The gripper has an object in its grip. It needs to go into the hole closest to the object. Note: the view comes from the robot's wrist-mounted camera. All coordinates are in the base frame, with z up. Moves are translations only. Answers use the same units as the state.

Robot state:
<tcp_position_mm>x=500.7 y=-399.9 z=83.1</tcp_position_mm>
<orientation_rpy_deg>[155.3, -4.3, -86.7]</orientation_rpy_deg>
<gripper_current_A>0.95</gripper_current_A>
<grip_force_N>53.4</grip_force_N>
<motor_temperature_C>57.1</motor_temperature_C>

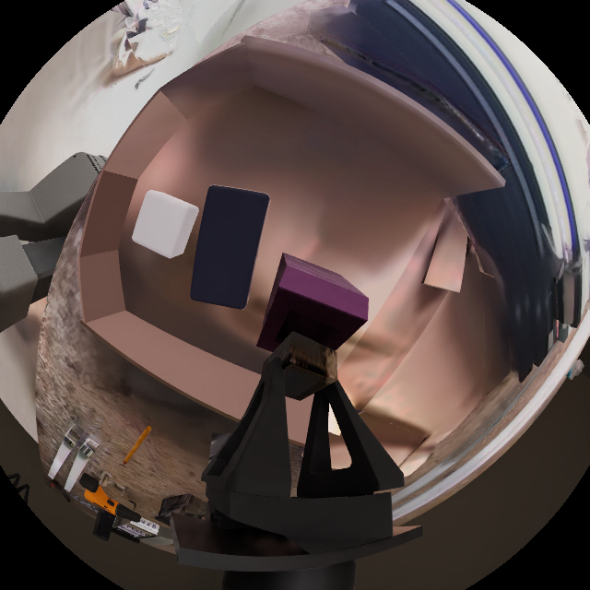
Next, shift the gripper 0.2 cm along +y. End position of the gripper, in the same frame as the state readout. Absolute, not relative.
x=500.7 y=-397.9 z=83.1
